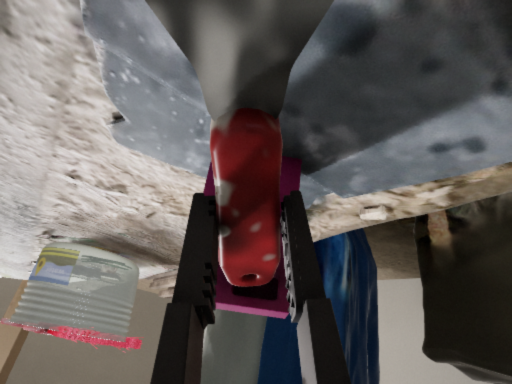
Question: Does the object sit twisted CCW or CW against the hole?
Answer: It sits twisted 11° CCW.

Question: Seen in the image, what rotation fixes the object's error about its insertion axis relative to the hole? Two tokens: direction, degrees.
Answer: clockwise 11

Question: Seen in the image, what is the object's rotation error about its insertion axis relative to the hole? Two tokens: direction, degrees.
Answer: anticlockwise 11

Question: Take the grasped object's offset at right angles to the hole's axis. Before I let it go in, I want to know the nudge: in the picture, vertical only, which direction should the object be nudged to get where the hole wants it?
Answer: Down

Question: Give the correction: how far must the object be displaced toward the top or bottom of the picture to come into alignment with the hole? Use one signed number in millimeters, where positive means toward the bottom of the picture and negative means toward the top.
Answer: +3.2 mm

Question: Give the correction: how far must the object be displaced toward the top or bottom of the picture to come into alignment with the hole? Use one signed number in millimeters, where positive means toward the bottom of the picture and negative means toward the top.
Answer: +3.2 mm

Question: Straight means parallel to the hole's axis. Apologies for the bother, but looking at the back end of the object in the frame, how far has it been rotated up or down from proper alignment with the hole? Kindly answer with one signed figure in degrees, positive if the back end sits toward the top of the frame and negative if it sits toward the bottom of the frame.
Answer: +9°

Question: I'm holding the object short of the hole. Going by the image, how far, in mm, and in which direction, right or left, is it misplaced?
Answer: 3.0 mm, left

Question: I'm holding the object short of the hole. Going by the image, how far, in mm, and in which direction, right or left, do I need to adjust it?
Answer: 3.0 mm, right
